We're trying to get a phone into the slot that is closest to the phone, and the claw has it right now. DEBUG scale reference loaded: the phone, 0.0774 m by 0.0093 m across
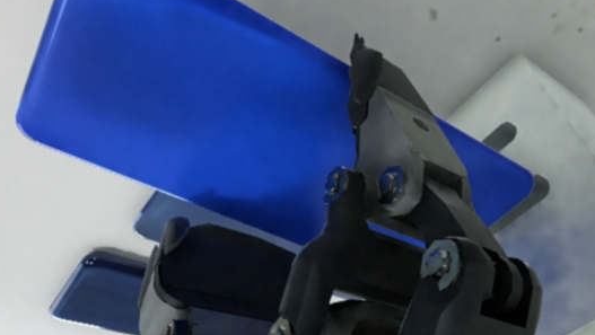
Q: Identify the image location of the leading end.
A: [471, 237]
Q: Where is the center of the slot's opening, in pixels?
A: [471, 236]
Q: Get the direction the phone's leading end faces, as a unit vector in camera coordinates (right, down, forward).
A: [0.82, 0.42, 0.39]
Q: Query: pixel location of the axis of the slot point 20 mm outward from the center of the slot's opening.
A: [437, 222]
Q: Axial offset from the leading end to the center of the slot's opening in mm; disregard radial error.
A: 3.5 mm
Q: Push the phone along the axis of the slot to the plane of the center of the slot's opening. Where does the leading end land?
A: [477, 240]
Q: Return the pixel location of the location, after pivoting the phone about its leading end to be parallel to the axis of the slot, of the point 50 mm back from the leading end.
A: [379, 196]
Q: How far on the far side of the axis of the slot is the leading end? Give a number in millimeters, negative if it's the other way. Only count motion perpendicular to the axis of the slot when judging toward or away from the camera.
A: -3.8
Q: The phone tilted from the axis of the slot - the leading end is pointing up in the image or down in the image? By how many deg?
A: Down, 1°
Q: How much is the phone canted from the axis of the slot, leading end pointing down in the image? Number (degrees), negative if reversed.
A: 1
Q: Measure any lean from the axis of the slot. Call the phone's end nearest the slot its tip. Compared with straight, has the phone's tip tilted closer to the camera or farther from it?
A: Closer to the camera.
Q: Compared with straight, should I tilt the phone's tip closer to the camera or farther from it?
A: Farther from the camera.
